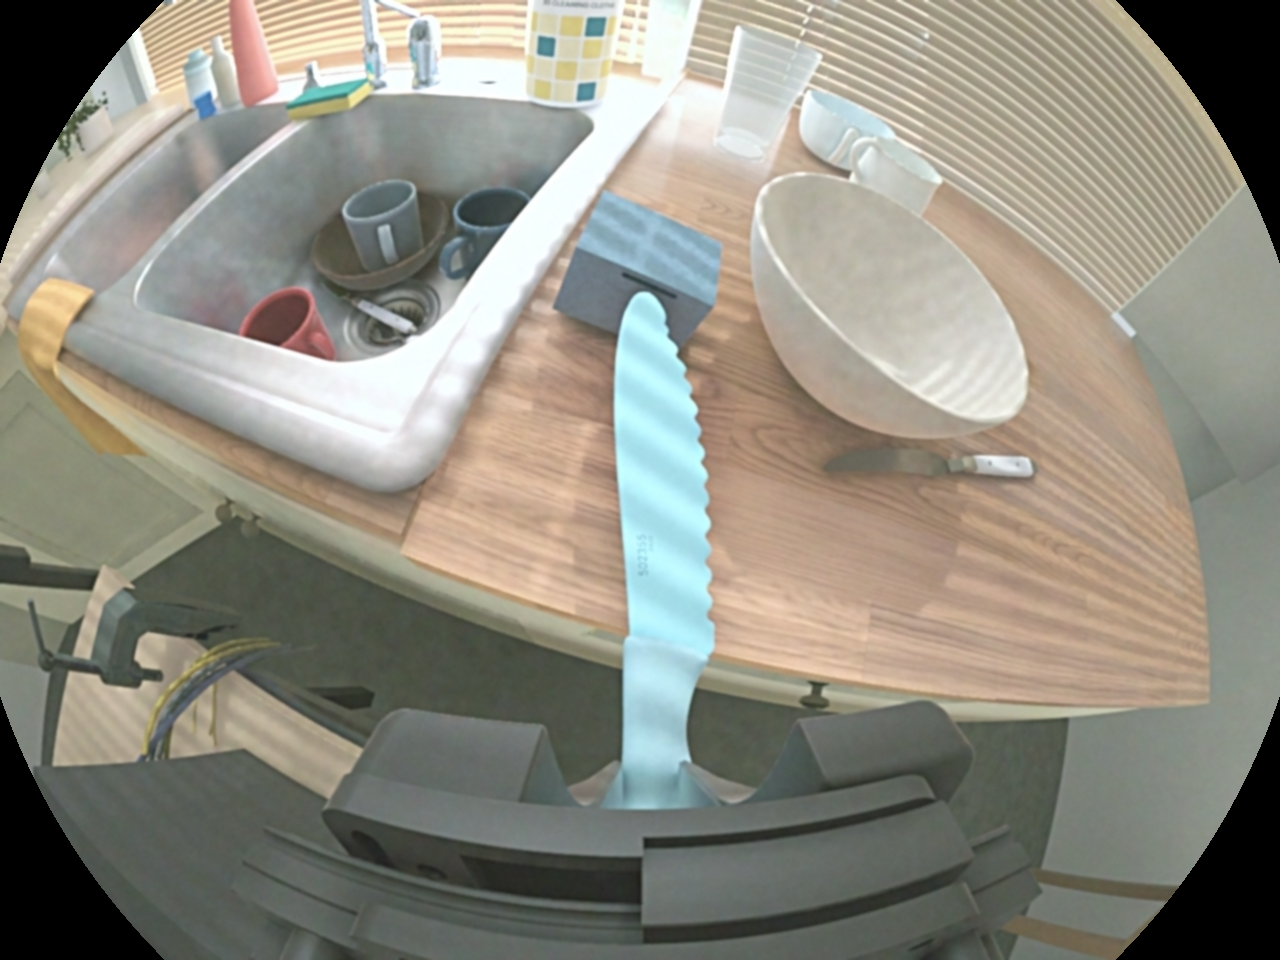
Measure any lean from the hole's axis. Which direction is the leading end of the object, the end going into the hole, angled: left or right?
left

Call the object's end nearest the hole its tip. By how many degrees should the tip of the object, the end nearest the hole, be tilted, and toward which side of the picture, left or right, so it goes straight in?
12.2° to the right

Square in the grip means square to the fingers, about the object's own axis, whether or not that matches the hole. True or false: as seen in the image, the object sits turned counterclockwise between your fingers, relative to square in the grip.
False

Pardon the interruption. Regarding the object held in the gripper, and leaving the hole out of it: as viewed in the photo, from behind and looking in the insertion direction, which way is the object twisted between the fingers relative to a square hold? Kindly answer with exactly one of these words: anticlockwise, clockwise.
clockwise

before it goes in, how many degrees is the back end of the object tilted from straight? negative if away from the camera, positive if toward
-2.3°

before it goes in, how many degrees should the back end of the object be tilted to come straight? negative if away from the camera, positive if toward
+2.3°

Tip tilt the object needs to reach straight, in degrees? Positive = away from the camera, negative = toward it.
+2.3°
